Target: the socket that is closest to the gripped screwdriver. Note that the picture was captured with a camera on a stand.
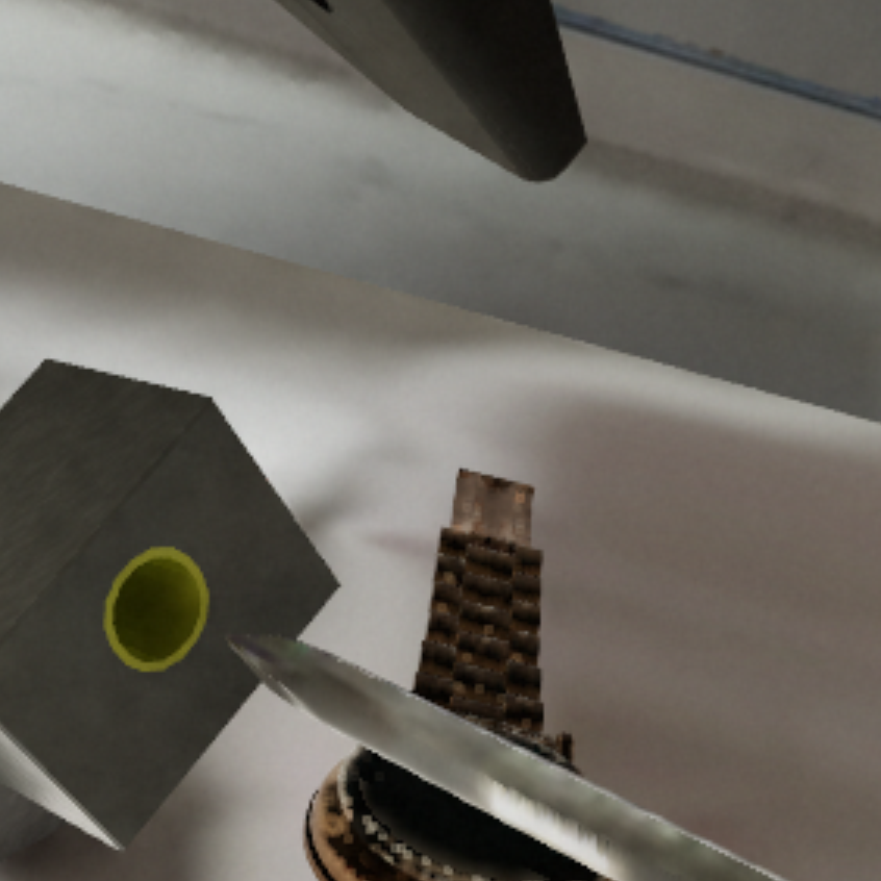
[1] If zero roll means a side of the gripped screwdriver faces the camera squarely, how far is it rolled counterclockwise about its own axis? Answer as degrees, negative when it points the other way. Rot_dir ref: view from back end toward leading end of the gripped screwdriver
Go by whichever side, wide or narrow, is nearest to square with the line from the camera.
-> -26

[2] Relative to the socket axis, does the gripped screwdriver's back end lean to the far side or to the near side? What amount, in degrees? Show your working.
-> If it were straight, the gripped screwdriver would be seen about 41° from end-on
It's seen about 44° from end-on
Its back end leans 44 - 41 = 3° to the far side, so its leading end points to the near side
So: 3° to the far side
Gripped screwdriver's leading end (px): (228, 637)
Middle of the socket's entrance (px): (157, 610)
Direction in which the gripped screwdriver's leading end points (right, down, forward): [-0.67, -0.40, 0.62]
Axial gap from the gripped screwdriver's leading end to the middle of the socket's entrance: 10.6 mm
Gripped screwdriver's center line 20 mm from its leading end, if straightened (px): (384, 698)
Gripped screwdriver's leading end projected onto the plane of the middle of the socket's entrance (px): (157, 609)
